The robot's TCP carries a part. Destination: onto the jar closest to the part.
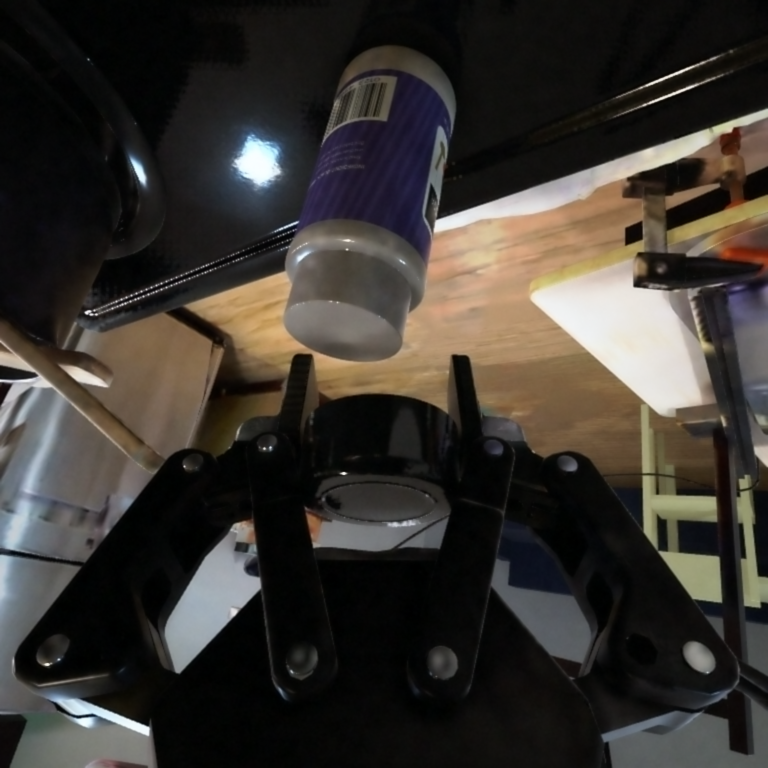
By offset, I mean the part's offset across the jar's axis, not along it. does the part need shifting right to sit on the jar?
no
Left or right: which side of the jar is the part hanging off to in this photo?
right
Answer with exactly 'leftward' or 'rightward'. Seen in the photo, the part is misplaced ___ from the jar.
rightward
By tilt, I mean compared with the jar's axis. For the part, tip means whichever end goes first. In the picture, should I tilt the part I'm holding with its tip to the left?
No
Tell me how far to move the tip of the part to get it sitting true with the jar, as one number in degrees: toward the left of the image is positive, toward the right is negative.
-6.6°
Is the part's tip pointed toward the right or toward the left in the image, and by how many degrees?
Toward the left, 6.6°
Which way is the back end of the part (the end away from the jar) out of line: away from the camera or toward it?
Toward it
